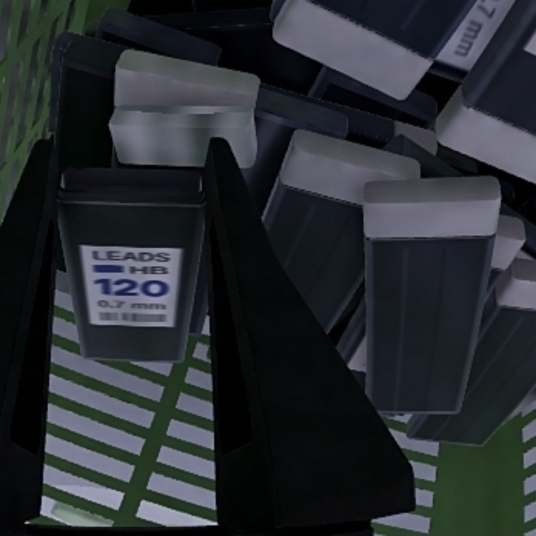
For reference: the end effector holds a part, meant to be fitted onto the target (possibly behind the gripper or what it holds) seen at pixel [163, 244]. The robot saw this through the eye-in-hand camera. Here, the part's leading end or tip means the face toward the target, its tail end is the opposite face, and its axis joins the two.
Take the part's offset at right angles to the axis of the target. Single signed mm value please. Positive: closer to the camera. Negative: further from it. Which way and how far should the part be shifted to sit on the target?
-1.1
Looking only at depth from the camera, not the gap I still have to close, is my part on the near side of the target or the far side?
It's on the near side.
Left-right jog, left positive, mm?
-5.5 mm
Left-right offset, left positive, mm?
5.5 mm
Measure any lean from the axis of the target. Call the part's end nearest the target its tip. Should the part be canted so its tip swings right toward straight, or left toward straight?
Right
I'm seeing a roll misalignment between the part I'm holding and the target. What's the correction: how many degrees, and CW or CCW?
2° CW
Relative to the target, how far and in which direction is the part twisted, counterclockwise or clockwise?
It's twisted 2° counterclockwise.
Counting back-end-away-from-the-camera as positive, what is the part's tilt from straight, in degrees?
5 degrees
